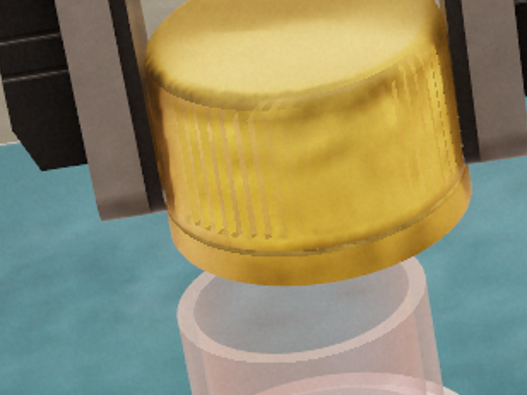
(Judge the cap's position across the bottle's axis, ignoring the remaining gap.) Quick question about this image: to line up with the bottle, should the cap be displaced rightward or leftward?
It should be displaced leftward.

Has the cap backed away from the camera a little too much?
Yes

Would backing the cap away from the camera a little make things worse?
Yes
